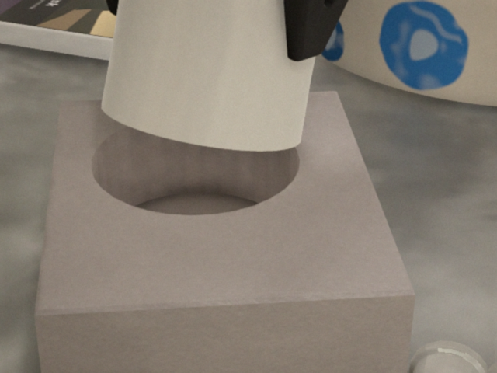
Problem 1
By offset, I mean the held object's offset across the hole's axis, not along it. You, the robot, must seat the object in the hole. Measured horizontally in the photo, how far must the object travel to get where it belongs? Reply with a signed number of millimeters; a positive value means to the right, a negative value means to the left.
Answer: -2.0 mm
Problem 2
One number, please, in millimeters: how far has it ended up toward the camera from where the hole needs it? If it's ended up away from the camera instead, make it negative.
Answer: -4.5 mm
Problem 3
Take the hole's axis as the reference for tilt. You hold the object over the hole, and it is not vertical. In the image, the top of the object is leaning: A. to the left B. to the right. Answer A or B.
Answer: B
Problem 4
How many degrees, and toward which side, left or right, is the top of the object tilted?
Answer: 11 degrees, right
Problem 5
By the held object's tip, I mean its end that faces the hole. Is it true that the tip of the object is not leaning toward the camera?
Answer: No
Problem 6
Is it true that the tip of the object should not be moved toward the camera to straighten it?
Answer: Yes
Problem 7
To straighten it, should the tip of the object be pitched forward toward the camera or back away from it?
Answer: The tip should be pitched back away from the camera.
